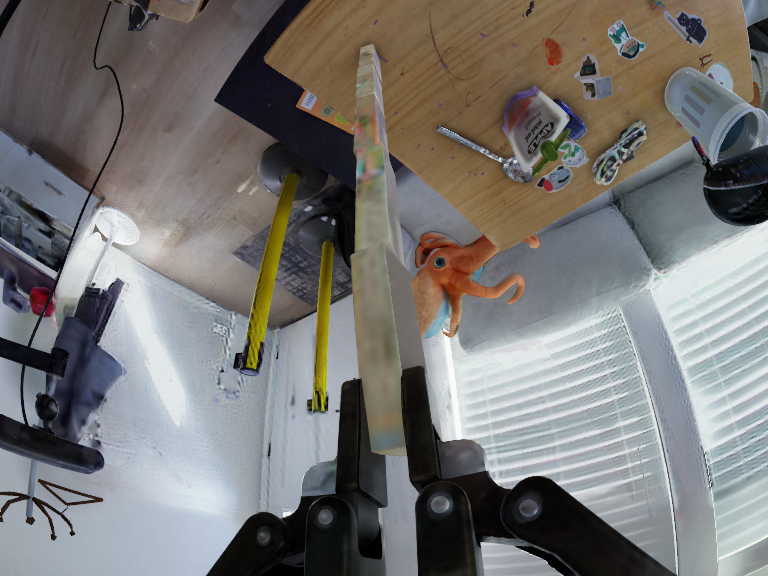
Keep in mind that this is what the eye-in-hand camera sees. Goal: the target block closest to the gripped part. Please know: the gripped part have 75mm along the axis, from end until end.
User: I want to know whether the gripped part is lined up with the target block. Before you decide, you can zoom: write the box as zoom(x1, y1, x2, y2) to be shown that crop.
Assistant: zoom(230, 160, 550, 480)
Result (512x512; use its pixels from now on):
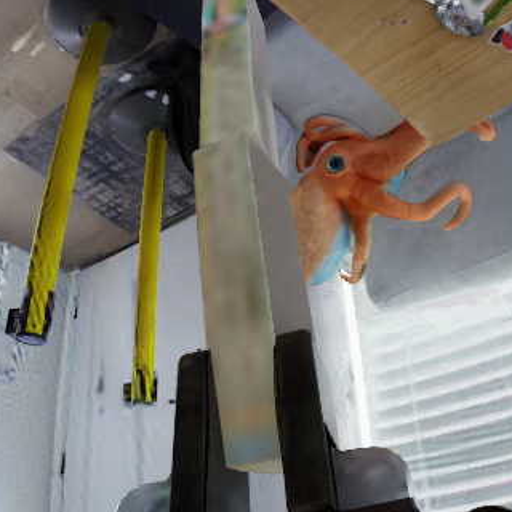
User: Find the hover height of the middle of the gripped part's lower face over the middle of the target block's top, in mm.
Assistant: 1 mm
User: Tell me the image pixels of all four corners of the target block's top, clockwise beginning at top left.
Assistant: (197, 146), (256, 131), (282, 188), (230, 200)
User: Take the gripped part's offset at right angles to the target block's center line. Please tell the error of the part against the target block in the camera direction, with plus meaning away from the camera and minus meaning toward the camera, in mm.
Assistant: -2 mm
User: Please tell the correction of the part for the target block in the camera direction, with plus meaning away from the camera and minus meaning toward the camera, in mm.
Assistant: +2 mm
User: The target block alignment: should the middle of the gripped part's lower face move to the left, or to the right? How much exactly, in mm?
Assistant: 0 mm
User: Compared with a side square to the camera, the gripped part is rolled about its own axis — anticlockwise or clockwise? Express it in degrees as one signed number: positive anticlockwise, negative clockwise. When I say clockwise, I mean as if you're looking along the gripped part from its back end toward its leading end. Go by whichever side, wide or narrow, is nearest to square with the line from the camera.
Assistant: 24
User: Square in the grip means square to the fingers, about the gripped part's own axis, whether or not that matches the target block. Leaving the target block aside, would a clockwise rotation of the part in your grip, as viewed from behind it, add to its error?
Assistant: No
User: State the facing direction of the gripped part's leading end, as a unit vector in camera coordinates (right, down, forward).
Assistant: [-0.10, -0.82, 0.57]
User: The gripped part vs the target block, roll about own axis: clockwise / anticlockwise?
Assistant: anticlockwise
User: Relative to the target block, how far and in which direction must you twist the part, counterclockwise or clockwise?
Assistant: Twist it 10° clockwise.
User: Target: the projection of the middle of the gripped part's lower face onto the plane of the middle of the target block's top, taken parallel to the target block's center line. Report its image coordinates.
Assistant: (241, 163)
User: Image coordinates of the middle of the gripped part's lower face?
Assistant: (241, 166)
